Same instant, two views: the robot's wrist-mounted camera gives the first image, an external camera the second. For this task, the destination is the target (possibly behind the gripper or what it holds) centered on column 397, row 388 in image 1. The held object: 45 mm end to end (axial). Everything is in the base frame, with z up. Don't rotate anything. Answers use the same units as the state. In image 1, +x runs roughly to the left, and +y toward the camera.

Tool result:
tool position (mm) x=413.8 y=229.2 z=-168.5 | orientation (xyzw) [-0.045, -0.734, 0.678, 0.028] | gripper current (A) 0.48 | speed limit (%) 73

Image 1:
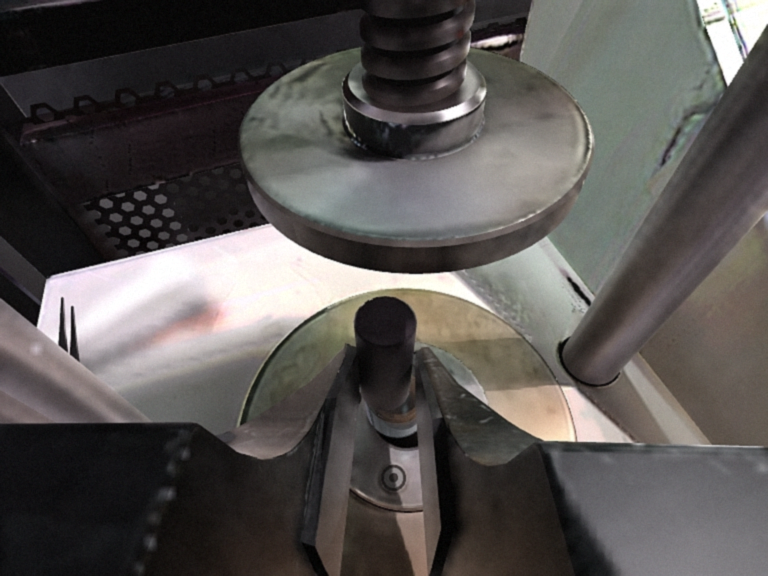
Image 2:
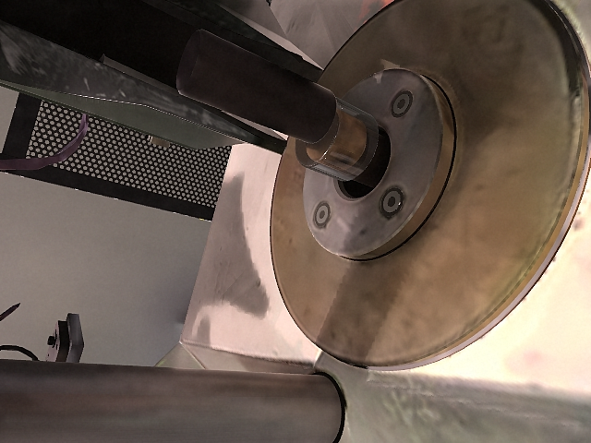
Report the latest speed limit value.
73%

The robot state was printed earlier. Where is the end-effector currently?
x=413.8 y=229.2 z=-168.5

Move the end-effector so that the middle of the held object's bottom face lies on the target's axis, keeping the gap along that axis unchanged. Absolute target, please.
x=409.5 y=229.7 z=-168.5

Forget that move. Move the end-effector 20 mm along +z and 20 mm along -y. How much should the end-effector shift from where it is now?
x=0.0 y=-20.0 z=20.0
